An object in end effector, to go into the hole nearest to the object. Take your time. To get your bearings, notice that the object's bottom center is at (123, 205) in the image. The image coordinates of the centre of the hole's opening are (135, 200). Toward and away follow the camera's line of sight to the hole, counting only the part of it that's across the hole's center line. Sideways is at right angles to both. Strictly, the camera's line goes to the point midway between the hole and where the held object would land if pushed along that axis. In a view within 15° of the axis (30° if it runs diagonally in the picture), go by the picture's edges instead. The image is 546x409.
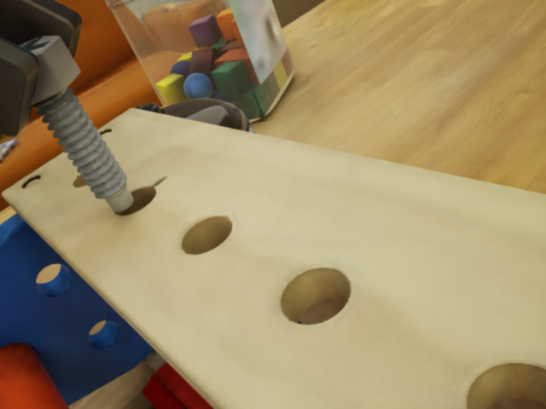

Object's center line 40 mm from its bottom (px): (48, 91)
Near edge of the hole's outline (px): (141, 208)
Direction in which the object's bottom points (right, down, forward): [0.29, 0.74, 0.61]
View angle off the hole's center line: 65°
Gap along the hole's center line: 2.0 mm
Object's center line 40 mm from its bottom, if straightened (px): (44, 90)

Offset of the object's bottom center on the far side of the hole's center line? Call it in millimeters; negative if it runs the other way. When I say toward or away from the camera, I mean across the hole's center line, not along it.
-2.6

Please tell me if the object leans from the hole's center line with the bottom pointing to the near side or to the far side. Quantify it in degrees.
Far side, 4°

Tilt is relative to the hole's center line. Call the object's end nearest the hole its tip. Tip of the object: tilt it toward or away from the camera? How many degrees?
Toward, 4°
